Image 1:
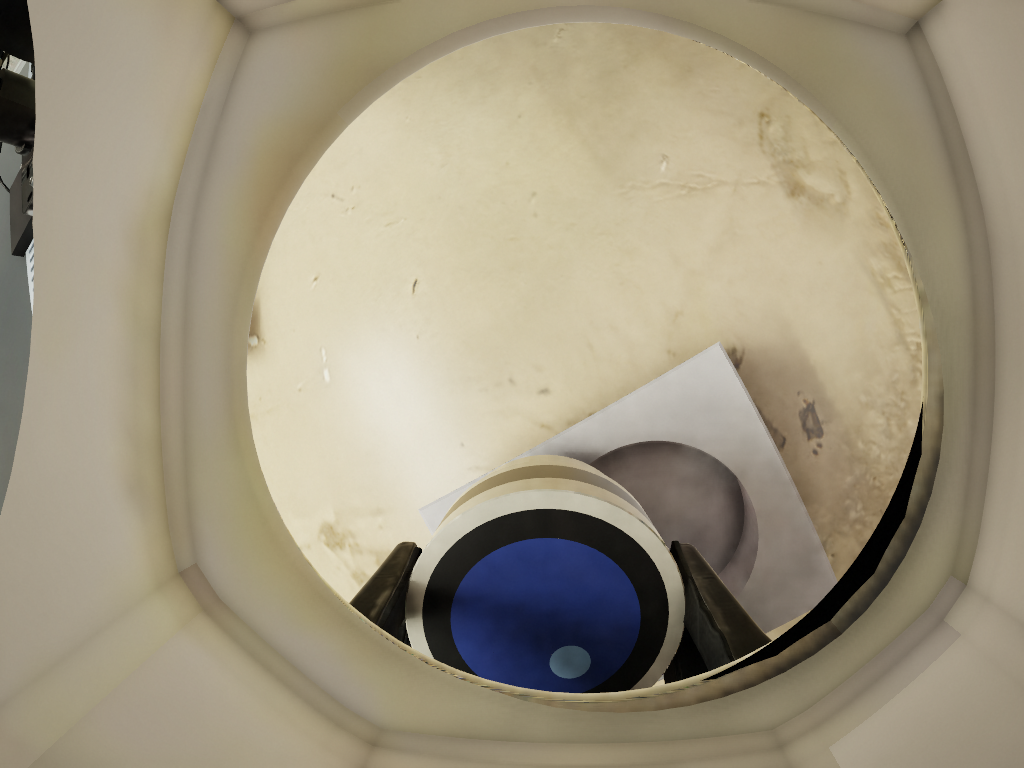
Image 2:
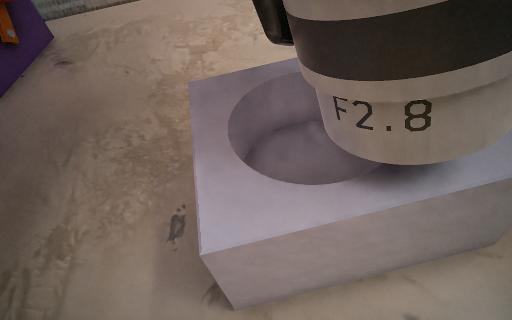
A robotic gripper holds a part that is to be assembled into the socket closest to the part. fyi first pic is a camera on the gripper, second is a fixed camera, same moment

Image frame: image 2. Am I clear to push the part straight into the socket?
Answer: Not yet. Swing the part's rear end 13° to the right and 2° nearer to the camera, pivoting on its leading end. Move the part 29.1 mm to the left and 3.3 mm further from the camera. Then slide it straight in.
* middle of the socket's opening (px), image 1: (654, 545)
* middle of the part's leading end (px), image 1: (545, 542)
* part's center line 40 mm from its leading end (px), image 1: (545, 610)
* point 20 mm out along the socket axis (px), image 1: (652, 570)
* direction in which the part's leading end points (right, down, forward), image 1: [0.06, -0.05, 1.00]
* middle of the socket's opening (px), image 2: (310, 117)
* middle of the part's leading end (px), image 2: (408, 105)
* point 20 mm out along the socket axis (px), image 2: (310, 66)
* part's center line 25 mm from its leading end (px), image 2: (407, 19)
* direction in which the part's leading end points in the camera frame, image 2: [0.33, 0.71, 0.62]
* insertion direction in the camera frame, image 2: [0.14, 0.66, 0.73]
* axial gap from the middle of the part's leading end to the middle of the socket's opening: 10.3 mm
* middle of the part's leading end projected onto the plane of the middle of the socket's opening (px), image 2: (400, 131)
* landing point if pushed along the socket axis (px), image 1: (553, 531)
